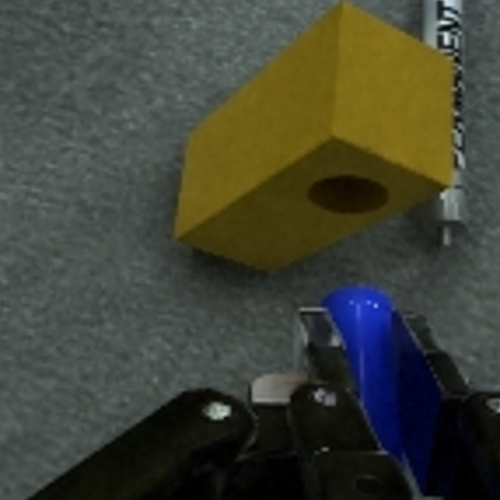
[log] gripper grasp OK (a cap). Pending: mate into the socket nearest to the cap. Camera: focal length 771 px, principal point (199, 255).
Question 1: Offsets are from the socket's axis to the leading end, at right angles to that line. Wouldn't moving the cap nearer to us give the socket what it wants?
Yes

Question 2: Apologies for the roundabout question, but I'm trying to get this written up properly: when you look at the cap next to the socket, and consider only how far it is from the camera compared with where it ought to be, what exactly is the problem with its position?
It's too far from the camera

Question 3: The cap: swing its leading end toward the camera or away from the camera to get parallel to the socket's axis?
Toward

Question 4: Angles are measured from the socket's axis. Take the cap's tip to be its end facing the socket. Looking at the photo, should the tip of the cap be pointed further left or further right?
It should be pointed further right.

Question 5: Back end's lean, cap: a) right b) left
a

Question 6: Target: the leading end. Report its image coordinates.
(355, 303)

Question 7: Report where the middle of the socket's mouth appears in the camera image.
(347, 195)

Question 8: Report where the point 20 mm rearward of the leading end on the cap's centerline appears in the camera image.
(360, 382)

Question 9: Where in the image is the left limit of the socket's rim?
(307, 194)

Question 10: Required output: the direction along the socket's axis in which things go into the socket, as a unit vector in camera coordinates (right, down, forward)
[0.12, -0.92, 0.38]

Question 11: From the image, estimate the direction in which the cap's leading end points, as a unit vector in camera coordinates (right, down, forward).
[0.05, -0.83, 0.55]

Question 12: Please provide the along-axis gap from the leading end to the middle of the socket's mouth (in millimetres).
24.7 mm

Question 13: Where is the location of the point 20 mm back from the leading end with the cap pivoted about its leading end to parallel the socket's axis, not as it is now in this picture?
(351, 387)

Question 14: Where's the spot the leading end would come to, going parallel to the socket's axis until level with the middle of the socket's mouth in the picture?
(360, 209)
